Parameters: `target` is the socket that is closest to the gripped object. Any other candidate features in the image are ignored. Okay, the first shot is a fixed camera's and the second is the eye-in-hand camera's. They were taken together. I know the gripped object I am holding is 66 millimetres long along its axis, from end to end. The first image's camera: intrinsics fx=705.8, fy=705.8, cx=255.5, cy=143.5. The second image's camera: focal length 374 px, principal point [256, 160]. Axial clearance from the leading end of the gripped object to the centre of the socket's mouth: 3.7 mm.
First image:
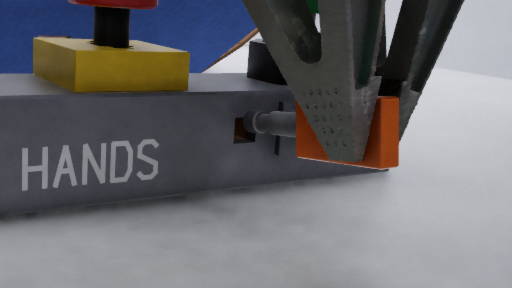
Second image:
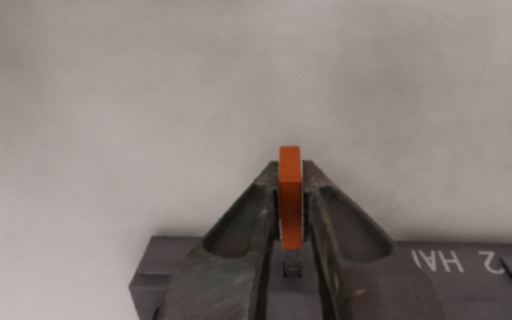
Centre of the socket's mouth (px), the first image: [245, 130]
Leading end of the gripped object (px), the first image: [251, 121]
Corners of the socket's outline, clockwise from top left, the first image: [235, 117], [257, 116], [254, 142], [233, 143]
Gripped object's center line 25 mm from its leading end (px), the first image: [296, 124]
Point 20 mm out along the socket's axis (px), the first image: [278, 142]
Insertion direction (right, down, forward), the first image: [-0.57, -0.22, 0.79]
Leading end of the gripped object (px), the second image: [292, 270]
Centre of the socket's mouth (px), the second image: [292, 269]
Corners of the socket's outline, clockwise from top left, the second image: [282, 261], [301, 262], [302, 277], [282, 276]
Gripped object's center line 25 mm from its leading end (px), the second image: [291, 236]
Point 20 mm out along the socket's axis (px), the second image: [292, 238]
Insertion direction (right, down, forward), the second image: [0.05, 0.86, 0.51]
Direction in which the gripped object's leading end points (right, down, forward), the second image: [0.08, 0.77, 0.63]
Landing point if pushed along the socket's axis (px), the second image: [292, 276]
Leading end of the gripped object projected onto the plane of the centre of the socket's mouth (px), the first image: [245, 118]

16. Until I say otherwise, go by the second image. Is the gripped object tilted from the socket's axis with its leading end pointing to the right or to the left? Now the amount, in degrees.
1° right

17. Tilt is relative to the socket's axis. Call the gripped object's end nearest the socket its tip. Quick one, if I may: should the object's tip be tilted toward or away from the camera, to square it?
Toward

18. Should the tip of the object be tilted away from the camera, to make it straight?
No

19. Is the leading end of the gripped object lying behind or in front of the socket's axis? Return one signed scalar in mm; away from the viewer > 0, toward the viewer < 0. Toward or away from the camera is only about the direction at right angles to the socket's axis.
-4.1

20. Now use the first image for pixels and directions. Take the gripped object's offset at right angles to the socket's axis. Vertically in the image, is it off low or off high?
High
